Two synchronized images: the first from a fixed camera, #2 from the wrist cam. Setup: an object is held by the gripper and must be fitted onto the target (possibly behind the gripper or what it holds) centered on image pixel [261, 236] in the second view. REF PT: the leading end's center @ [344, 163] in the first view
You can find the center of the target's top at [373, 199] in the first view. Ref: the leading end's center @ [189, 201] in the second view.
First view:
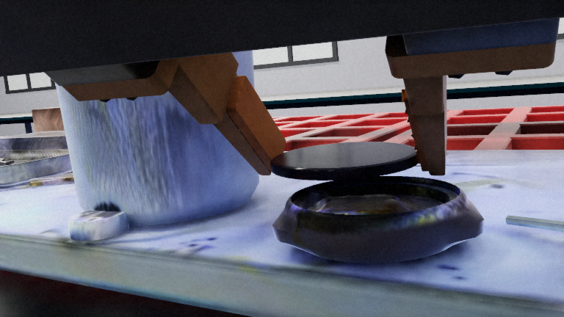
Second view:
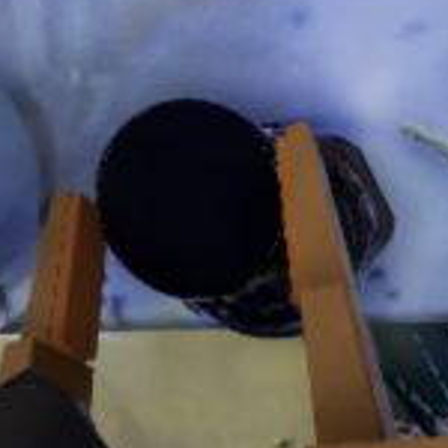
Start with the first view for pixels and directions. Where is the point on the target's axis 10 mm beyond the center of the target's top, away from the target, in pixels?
[371, 163]

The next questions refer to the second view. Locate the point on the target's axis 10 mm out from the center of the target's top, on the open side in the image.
[252, 247]

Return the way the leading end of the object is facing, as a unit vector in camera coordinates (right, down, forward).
[0.33, -0.20, 0.92]

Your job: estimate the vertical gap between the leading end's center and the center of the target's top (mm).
8.1 mm

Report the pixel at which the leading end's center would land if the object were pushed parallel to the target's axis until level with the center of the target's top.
[201, 195]

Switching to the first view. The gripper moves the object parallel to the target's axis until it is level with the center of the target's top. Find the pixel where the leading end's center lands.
[345, 189]

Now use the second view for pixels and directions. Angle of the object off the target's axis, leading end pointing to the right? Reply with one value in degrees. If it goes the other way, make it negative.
-0.8

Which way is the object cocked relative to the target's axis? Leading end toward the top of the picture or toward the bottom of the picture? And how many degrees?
Up, 1.4 degrees

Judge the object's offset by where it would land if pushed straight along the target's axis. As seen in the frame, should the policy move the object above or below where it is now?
Below

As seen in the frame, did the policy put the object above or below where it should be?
Above

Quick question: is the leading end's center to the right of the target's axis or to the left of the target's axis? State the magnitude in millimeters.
Left, 14.5 mm
